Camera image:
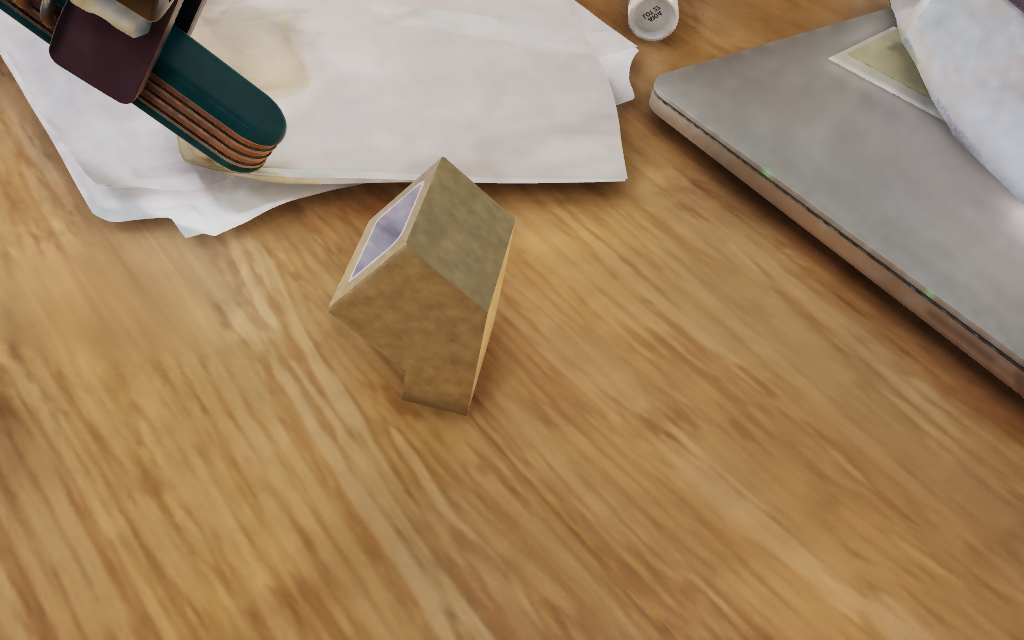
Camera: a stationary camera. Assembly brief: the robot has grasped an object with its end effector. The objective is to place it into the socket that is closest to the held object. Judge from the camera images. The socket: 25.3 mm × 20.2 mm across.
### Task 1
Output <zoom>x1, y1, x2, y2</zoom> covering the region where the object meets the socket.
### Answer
<zoom>60, 20, 510, 470</zoom>
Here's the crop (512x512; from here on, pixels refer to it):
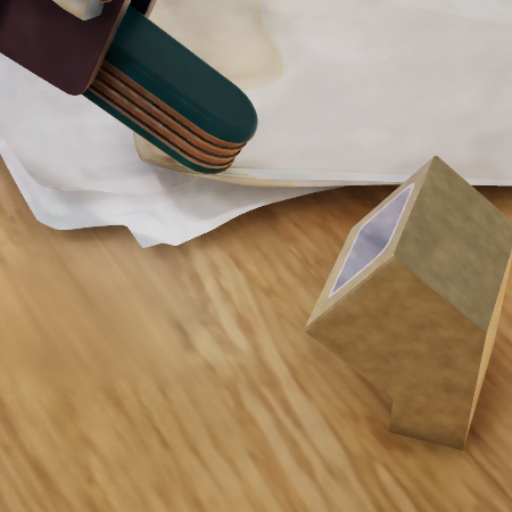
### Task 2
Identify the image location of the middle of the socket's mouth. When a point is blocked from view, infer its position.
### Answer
(372, 238)
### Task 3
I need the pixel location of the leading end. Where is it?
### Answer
(243, 148)
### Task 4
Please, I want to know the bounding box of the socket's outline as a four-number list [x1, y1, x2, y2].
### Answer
[330, 182, 414, 295]
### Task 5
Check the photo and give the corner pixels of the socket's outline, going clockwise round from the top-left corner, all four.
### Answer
(361, 227), (414, 182), (385, 249), (330, 295)
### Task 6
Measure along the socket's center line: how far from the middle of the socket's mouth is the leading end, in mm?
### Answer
31.9 mm
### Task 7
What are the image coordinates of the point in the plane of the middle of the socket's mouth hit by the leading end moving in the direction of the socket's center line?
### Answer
(350, 234)
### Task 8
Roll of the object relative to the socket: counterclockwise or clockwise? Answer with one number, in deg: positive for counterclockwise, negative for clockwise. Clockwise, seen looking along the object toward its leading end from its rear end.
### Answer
5
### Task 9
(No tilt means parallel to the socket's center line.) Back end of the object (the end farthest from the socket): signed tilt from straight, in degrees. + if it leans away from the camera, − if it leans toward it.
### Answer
3°
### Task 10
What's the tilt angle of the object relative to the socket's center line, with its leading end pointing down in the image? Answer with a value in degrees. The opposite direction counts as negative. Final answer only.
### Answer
-3
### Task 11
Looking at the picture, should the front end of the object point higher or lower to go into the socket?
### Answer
lower
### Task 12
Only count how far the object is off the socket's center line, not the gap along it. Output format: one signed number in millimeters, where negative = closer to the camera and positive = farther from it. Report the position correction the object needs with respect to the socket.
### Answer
-21.3
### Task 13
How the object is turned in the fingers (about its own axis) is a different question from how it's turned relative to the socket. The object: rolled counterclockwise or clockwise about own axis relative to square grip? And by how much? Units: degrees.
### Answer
Counterclockwise, 5°
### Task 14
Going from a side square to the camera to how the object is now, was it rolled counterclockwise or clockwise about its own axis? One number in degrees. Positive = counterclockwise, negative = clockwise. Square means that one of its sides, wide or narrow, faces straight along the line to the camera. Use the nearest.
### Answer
-35
